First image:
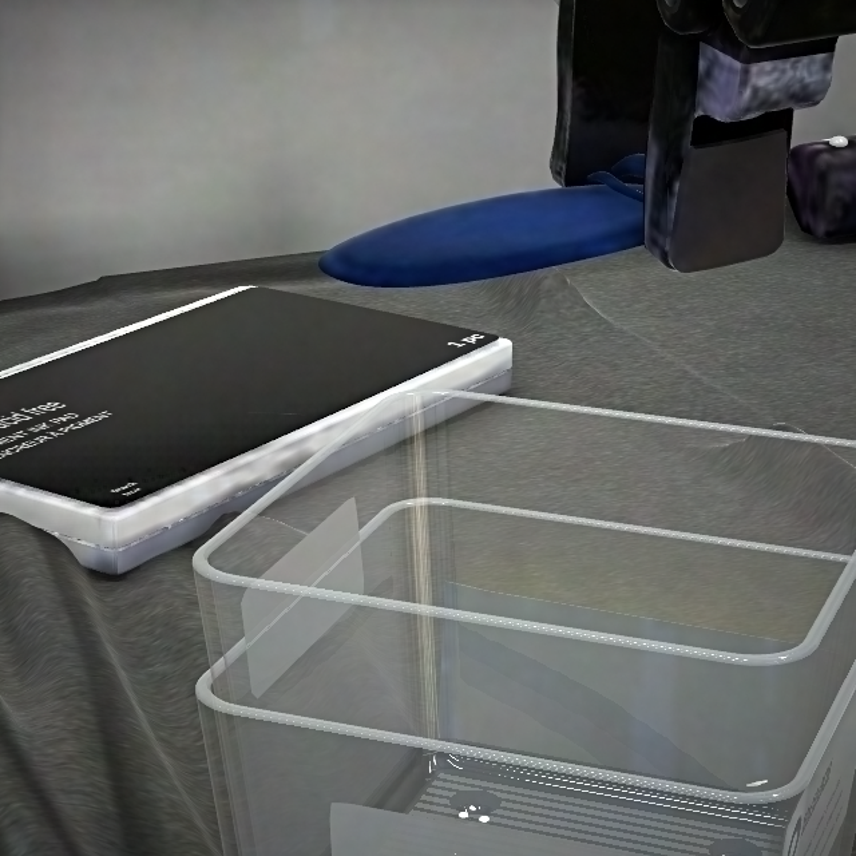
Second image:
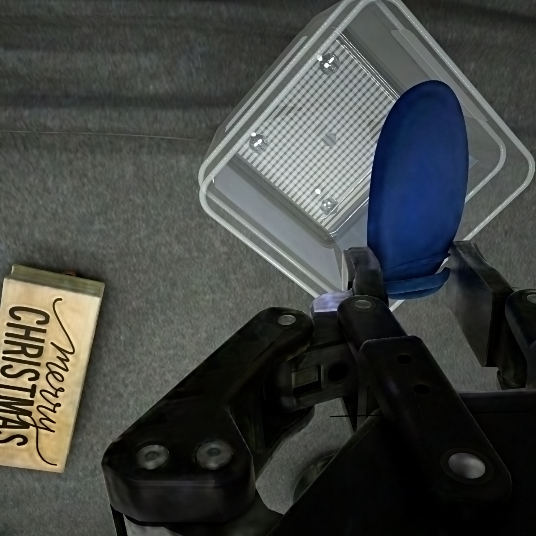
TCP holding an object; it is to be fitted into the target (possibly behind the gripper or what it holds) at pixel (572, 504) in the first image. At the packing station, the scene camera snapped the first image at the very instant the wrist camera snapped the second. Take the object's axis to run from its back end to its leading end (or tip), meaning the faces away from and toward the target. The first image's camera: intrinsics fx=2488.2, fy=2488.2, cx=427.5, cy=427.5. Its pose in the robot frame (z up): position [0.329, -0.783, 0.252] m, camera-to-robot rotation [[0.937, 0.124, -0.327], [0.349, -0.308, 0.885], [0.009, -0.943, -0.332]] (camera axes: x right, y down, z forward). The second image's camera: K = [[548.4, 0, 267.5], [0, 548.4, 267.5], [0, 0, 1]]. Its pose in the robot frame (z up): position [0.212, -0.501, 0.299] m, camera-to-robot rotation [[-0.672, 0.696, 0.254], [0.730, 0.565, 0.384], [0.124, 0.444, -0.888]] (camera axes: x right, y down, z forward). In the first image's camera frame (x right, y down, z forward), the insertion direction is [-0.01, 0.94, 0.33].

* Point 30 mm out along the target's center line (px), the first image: [577, 333]
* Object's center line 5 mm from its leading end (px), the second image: [421, 200]
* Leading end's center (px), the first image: [518, 234]
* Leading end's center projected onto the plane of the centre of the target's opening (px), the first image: [512, 517]
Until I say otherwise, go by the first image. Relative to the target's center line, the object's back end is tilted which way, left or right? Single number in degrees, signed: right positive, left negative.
-3
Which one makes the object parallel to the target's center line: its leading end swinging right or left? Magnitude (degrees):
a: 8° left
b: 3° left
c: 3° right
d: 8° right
b
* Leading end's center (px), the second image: [416, 196]
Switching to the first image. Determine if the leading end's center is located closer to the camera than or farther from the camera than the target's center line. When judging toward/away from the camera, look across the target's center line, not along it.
Closer
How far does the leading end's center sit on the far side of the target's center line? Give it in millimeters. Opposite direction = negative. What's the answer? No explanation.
-6.8
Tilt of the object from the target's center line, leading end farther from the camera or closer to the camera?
Farther
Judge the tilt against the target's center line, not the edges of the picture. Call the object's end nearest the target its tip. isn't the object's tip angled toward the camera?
no
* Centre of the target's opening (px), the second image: [372, 184]
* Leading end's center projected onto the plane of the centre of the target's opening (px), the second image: [370, 154]
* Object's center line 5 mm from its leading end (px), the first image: [517, 205]
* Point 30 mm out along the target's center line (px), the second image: [398, 211]
